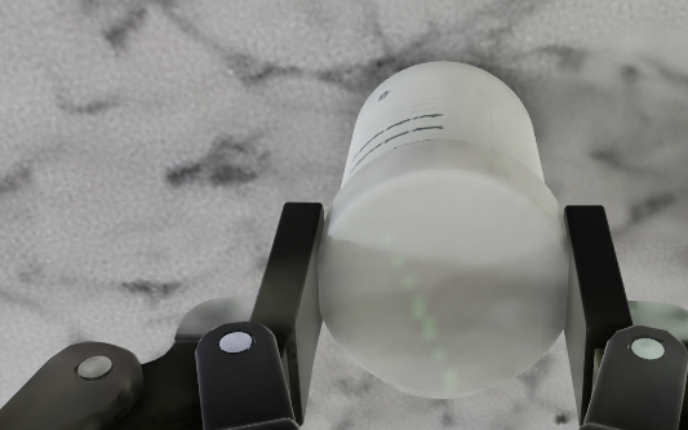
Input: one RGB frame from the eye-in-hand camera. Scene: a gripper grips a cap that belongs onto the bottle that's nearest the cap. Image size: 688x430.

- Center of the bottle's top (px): [441, 316]
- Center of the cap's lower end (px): [445, 251]
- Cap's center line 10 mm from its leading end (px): [444, 278]
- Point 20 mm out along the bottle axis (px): [439, 372]
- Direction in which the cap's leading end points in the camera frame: [0.03, -0.39, 0.92]
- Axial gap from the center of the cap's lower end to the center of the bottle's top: 8.3 mm
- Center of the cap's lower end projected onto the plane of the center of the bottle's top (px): [445, 231]
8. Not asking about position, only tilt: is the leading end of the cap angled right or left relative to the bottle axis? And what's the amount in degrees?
0°
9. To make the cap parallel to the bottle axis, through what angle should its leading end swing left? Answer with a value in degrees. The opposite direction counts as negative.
0
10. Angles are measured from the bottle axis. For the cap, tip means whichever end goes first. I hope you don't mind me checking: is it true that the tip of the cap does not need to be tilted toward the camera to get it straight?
Yes
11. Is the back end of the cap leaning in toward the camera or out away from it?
away
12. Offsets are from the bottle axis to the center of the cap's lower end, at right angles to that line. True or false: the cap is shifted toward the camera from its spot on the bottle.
True
